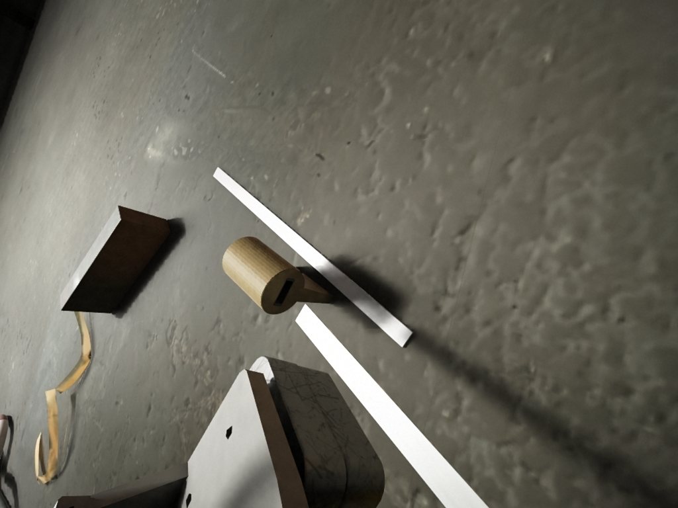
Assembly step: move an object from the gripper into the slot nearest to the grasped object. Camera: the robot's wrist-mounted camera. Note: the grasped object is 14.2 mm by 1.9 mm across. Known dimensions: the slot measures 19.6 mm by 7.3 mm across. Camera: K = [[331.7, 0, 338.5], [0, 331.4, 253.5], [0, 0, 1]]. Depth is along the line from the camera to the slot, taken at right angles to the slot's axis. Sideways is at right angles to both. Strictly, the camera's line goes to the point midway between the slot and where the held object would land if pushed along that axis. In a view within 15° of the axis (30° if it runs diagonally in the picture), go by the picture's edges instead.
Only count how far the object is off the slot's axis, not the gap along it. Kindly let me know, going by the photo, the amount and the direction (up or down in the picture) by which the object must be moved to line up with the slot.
Up, 2.8 mm

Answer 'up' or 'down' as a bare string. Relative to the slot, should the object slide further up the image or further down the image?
up

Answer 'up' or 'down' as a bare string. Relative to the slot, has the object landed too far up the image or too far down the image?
down

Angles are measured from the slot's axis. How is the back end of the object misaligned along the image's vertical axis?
Tilted down

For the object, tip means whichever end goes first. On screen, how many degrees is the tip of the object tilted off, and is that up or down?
5.5°, up

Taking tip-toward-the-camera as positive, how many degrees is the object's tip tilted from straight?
-8.9 degrees

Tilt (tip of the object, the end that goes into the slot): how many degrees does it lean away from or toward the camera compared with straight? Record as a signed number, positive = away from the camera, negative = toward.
8.9°

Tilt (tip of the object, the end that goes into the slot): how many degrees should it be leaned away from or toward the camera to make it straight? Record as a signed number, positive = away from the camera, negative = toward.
-8.9°
